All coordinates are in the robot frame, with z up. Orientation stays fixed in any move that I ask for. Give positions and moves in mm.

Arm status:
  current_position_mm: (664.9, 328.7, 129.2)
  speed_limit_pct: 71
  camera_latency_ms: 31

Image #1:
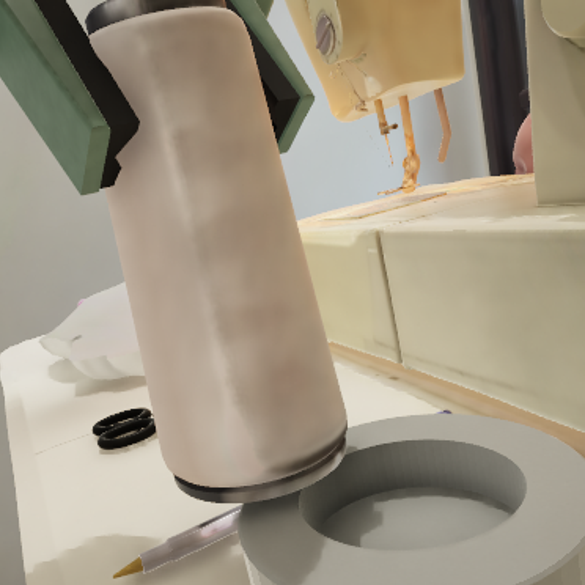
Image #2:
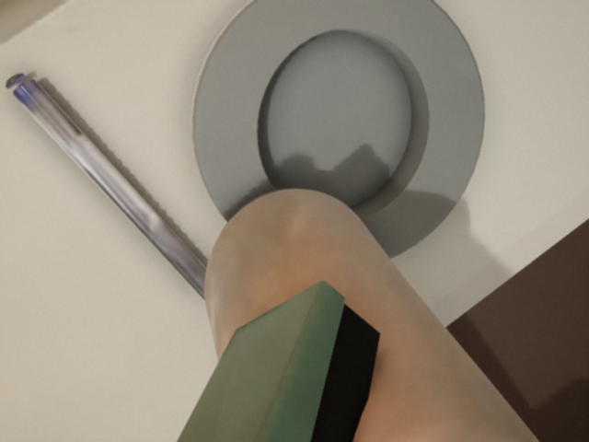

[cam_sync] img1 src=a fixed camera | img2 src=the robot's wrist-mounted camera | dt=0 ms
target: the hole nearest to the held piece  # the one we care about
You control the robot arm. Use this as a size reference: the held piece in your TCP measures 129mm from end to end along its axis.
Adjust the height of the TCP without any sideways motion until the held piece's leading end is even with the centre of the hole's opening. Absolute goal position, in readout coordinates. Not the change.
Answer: (664.9, 328.7, 126.4)
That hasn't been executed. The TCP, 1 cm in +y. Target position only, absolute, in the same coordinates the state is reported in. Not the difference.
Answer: (664.9, 338.7, 129.2)
